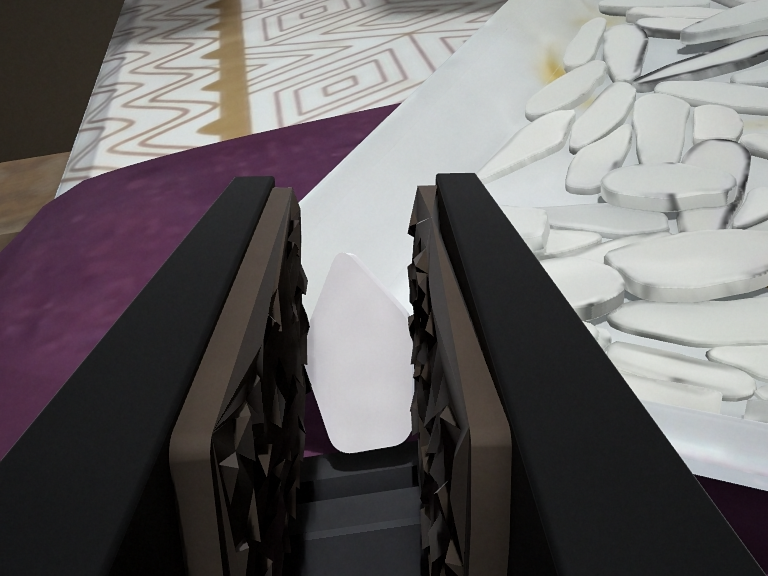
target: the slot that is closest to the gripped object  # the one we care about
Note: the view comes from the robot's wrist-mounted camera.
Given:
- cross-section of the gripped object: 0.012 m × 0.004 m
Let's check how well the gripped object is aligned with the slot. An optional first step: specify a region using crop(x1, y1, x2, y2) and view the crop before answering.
crop(80, 126, 530, 576)
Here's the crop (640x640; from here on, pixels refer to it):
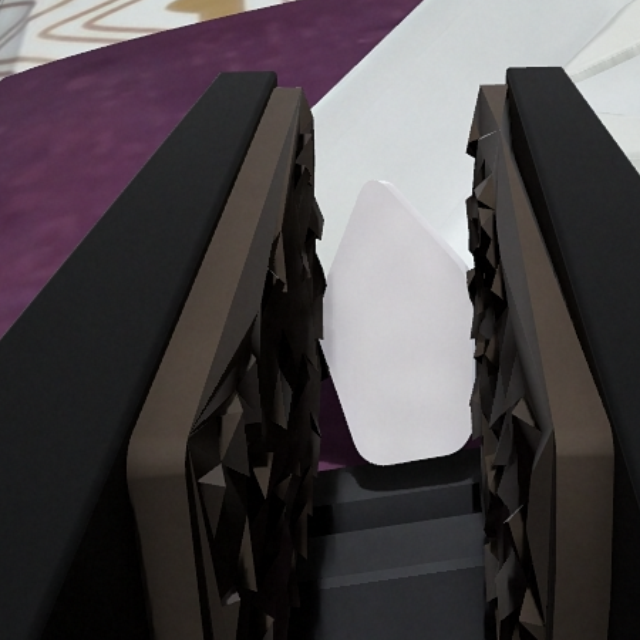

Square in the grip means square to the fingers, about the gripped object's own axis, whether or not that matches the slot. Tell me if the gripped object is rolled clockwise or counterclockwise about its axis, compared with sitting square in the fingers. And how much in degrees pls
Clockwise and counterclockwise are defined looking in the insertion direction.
clockwise, 10 deg
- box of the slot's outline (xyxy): [285, 482, 482, 541]

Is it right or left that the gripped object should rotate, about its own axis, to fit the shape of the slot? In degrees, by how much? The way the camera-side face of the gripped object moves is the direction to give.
right, 8 deg
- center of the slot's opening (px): x=385, y=510
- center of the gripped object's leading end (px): x=419, y=456
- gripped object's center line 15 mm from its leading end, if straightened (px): x=388, y=264

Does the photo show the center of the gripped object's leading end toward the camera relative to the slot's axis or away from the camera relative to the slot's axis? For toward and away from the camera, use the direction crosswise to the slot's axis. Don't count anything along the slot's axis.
away

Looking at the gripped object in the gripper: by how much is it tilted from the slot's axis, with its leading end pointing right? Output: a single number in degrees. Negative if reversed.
-1
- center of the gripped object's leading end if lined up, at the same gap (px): x=380, y=478
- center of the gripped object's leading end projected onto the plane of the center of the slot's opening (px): x=424, y=487

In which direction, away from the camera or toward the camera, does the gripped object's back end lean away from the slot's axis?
away

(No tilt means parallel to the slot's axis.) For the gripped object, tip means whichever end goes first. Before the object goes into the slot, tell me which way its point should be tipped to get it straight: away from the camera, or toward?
Away
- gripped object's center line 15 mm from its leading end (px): x=392, y=261
